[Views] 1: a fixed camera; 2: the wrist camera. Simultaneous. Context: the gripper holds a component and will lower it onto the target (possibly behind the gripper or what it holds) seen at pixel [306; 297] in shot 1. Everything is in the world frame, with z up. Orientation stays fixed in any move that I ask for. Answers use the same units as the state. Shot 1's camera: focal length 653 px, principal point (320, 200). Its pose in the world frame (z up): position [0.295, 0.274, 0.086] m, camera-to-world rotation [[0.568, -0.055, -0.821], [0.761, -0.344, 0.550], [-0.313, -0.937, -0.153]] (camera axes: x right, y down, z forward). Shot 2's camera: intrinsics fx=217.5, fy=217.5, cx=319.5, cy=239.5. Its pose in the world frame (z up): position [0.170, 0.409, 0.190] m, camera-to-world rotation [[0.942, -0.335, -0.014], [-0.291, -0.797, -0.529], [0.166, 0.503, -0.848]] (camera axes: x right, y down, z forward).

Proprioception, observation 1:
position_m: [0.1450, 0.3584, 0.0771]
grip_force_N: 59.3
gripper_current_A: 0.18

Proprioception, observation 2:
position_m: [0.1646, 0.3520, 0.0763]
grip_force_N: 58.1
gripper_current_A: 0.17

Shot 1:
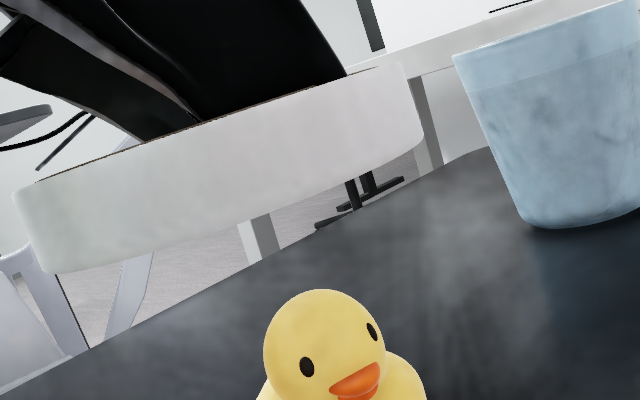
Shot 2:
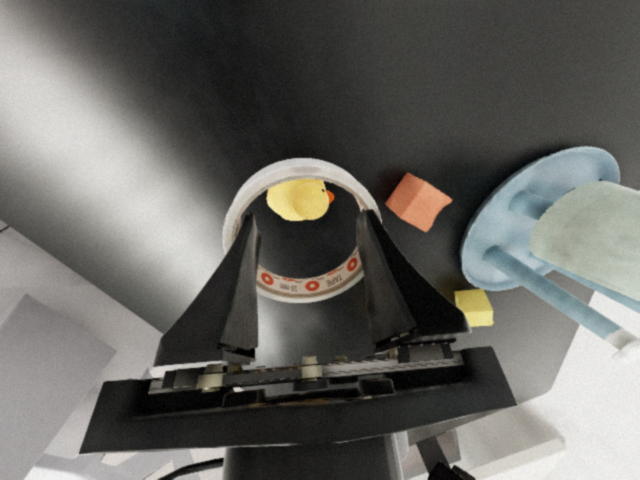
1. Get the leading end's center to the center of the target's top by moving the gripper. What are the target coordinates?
[0.1749, 0.3543, 0.0510]

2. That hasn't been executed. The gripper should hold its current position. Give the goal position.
[0.1646, 0.3520, 0.0763]

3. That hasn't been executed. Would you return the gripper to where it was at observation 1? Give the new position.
[0.1450, 0.3584, 0.0771]
